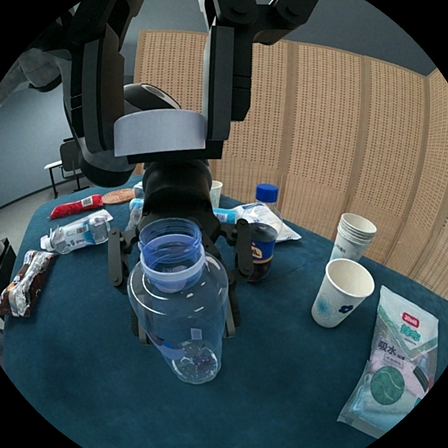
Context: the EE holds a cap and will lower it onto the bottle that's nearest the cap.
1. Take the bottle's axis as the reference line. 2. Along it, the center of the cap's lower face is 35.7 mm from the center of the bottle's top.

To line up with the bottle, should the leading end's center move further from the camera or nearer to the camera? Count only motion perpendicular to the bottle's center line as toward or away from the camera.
further
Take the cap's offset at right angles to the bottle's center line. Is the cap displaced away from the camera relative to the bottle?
No
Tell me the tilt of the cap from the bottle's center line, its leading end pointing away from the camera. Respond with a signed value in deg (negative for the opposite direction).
-5
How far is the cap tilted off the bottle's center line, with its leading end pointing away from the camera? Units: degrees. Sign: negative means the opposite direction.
-5
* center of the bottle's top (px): (169,231)
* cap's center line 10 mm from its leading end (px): (159,122)
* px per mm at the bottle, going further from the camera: 1.2
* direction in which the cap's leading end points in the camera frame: [-0.01, 0.91, 0.41]
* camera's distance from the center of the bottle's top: 8.2 cm
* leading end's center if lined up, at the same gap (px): (162,149)
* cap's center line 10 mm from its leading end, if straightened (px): (159,122)
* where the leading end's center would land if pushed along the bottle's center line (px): (167,237)
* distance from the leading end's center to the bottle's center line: 5.0 mm
